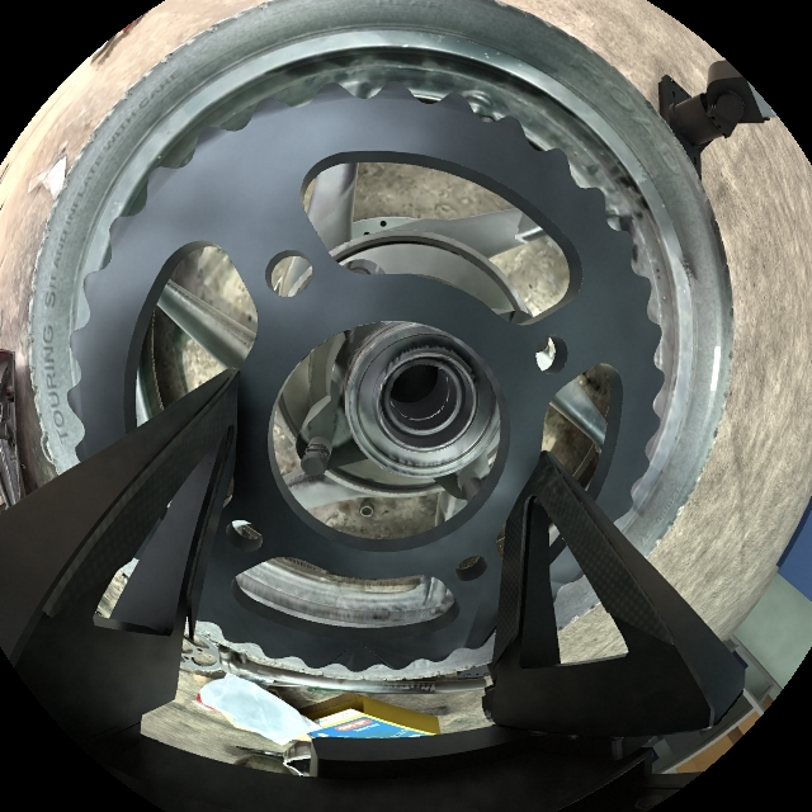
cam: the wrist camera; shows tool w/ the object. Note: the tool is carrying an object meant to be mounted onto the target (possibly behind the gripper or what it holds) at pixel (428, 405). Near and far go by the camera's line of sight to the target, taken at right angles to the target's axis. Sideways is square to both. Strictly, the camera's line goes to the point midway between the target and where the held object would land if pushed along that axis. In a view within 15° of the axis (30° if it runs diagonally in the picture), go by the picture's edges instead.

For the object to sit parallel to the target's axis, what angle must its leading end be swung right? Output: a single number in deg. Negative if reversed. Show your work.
Leading end at [391, 442]
10 mm back along its center line: [397, 457]
If it were straight, that would be at [394, 459]
The difference has a component of 3.7 px right
At about 4.5 px/mm, that's 3.7 / 4.5 = 0.8 mm
Its back end leans asin(0.8 / 10) = 5° that way, so its leading end points left
Answer: +5

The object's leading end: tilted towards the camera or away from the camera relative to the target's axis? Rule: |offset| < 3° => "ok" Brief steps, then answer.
If it were straight, the object would be seen about 22° from end-on
It's seen about 21° from end-on
Its back end leans 22 - 21 = 1° towards the camera, so its leading end points away from the camera
Answer: ok
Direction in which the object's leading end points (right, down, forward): [-0.18, -0.23, 0.96]
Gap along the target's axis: 26.8 mm
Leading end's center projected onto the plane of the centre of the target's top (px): [386, 411]
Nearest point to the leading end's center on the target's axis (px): [446, 433]
